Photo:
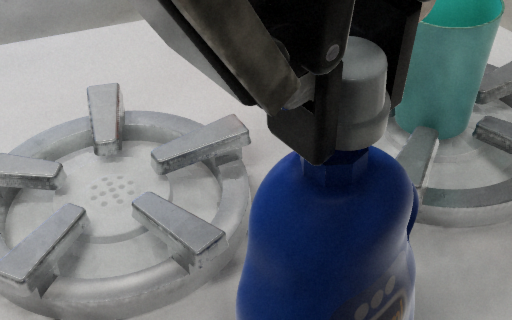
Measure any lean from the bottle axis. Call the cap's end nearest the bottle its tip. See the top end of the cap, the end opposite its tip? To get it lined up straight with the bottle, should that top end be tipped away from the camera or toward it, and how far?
Away from the camera, 6 degrees.

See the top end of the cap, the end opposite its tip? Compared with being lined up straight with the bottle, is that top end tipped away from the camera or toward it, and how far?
Toward the camera, 6 degrees.

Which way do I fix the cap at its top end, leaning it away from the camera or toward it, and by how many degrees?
Away from the camera, 6°

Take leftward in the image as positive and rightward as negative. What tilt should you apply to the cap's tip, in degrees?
-3°

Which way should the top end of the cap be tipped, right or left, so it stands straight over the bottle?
It should be tipped left.

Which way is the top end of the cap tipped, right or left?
It's tipped right.

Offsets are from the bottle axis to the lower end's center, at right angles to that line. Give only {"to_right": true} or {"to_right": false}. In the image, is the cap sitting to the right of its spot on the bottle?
{"to_right": true}

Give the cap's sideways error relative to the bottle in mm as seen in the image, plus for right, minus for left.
+2 mm

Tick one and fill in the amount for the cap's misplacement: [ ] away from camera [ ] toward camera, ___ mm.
Away from camera, 6 mm

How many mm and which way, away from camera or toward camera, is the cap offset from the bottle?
6 mm away from the camera.
